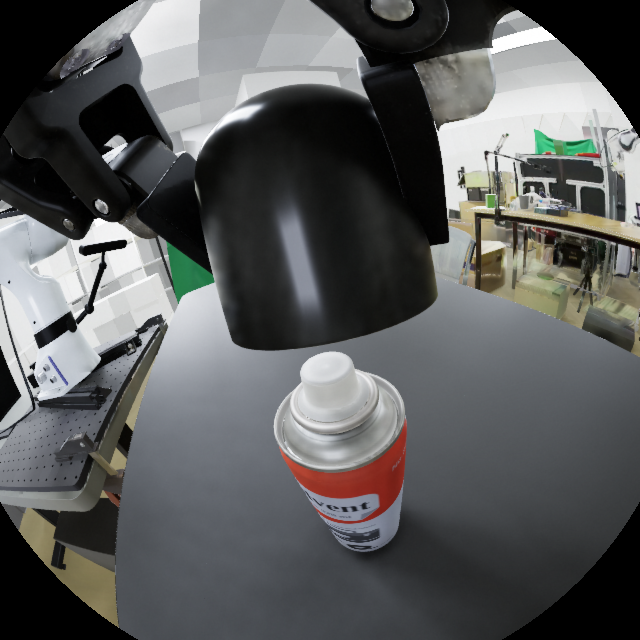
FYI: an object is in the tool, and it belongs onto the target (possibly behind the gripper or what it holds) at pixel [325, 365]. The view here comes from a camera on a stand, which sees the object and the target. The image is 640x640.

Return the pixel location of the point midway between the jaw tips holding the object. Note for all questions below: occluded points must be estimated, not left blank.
(328, 243)
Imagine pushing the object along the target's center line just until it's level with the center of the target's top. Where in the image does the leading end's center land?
(346, 377)
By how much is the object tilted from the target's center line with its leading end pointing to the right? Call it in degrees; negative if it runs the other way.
0
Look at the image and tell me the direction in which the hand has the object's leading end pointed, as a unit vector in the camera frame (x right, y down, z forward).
[0.23, 0.94, 0.25]
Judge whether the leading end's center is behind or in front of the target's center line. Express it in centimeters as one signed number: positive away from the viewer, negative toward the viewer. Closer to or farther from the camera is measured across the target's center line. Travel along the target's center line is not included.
-0.84
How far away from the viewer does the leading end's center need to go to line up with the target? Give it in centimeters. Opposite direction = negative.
0.84
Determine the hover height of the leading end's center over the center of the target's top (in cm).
2.31
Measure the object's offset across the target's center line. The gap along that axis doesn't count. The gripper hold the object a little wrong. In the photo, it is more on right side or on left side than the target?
Right side
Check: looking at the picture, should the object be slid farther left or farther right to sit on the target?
Farther left
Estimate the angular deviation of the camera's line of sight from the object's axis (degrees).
78
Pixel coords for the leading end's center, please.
(332, 307)
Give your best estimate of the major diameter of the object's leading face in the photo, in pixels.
211
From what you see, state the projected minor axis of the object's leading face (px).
51
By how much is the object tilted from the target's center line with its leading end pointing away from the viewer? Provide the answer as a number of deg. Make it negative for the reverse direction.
-11
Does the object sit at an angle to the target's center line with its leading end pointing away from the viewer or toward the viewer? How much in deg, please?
11° toward
